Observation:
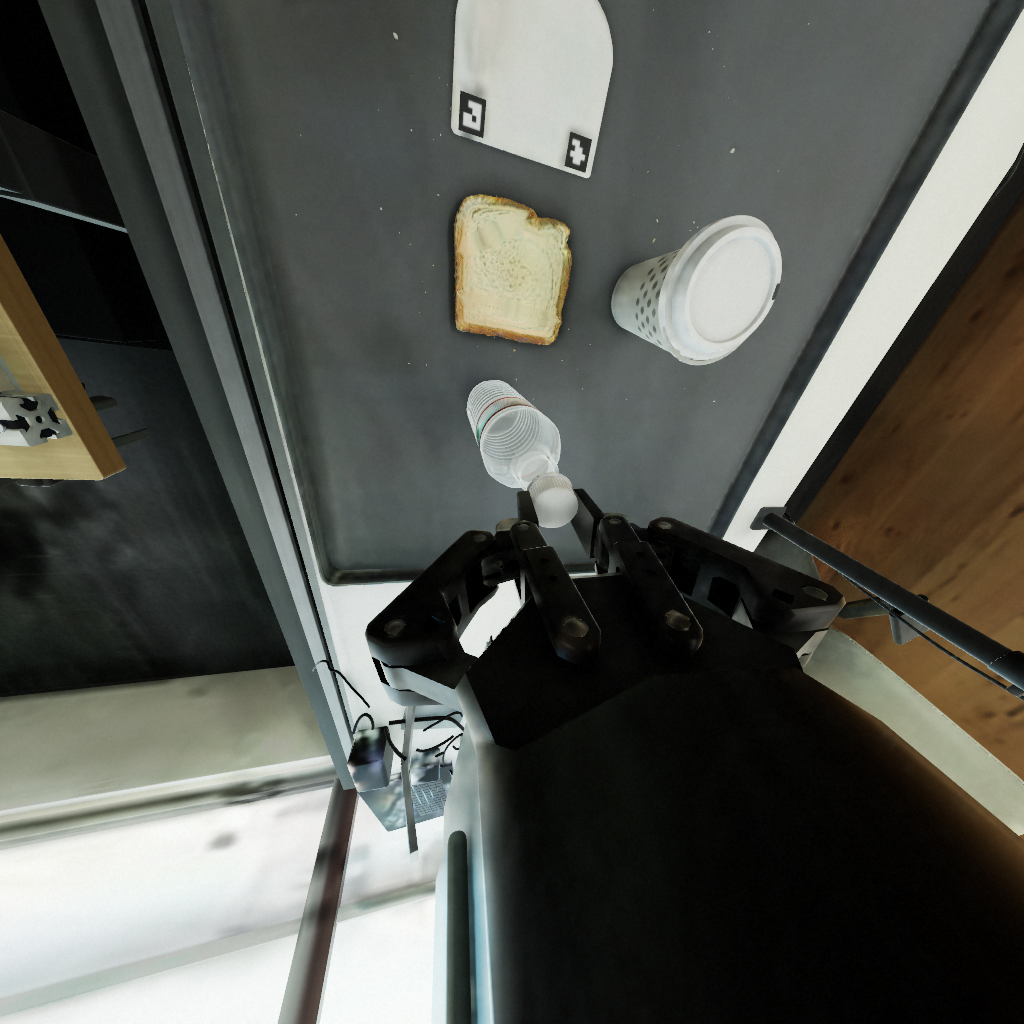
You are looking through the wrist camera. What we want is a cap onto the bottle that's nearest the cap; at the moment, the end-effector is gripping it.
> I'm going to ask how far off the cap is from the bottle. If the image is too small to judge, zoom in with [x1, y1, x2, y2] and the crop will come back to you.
[480, 410, 590, 520]
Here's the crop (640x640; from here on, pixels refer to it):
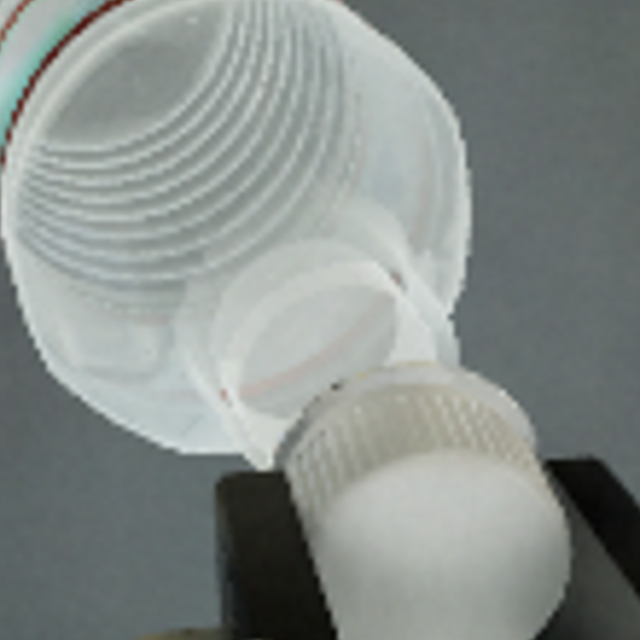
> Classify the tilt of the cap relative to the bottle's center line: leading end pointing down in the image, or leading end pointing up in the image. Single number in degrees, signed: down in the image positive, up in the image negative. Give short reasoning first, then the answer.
Leading end at (400, 486)
10 mm back along its center line: (420, 541)
If it were straight, that would be at (432, 537)
The difference has a component of 3.5 px down in the image
At about 9.42 px/mm, that's 3.5 / 9.42 = 0.4 mm
Its back end leans asin(0.4 / 10) = 2° that way, so its leading end points up in the image
Answer: -2
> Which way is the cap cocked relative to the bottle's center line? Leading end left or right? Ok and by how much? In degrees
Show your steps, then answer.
Leading end at (400, 486)
10 mm back along its center line: (420, 541)
If it were straight, that would be at (432, 537)
The difference has a component of 10.7 px left
At about 10.46 px/mm, that's 10.7 / 10.46 = 1.0 mm
Its back end leans asin(1.0 / 10) = 6° that way, so its leading end points right
Answer: right, 6°
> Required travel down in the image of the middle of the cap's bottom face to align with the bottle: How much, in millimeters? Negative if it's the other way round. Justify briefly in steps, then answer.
Leading end at (400, 486), bottle at (338, 382)
Gap along the axis ≈ 21.5 mm
Pushed straight on, it lands at (340, 392)
Its miss has a component of 10.3 px down in the image
Scale that way ≈ 8.54 px/mm
Offset = 10.3 / 8.54 = 1.2 mm
Answer: -1.2
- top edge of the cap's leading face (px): (410, 359)
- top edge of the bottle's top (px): (343, 284)
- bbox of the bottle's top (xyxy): [237, 284, 437, 474]
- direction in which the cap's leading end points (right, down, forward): [-0.09, -0.56, 0.83]
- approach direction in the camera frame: [-0.19, -0.52, 0.83]
